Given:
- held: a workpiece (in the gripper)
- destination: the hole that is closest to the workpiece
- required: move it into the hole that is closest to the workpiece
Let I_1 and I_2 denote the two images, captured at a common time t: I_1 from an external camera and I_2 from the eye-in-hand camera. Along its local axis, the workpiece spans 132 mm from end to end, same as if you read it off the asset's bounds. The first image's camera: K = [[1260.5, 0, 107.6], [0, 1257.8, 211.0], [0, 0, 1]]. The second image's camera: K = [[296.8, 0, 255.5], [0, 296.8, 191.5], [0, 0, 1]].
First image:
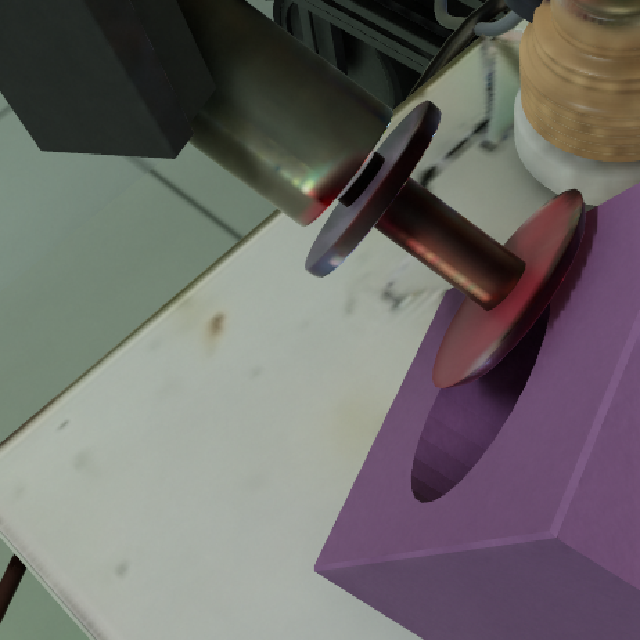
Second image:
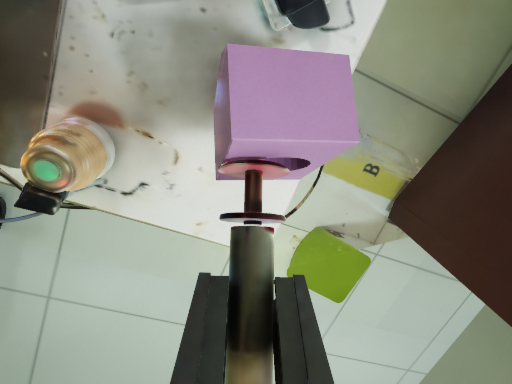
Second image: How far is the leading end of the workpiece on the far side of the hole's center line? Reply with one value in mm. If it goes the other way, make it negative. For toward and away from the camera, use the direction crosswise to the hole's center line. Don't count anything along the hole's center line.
-8.2

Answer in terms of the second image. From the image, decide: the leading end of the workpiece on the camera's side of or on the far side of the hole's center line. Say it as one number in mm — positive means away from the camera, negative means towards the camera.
-8.2

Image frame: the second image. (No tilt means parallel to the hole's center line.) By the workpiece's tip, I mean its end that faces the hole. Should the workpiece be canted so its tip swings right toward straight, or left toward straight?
Left

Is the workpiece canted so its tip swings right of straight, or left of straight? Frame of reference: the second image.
Right

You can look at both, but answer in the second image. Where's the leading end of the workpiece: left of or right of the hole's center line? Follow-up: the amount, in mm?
left, 10.4 mm

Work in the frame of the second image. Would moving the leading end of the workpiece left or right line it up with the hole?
right

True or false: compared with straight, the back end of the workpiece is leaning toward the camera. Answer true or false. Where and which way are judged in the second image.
true

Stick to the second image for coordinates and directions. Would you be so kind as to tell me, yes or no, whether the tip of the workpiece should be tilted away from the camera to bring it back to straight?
No
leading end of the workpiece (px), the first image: (519, 296)
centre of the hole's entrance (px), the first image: (478, 388)
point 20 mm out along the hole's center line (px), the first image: (351, 309)
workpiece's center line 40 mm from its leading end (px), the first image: (277, 117)
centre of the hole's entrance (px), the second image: (275, 165)
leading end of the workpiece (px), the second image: (254, 166)
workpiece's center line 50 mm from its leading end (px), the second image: (251, 277)
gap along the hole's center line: 2.0 mm
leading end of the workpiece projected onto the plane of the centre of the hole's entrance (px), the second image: (253, 162)
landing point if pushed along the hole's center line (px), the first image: (532, 304)

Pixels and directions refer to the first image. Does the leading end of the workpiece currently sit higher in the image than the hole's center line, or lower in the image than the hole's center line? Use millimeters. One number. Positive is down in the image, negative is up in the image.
-13.2

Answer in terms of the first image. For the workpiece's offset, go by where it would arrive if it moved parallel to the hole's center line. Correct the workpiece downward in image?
Yes
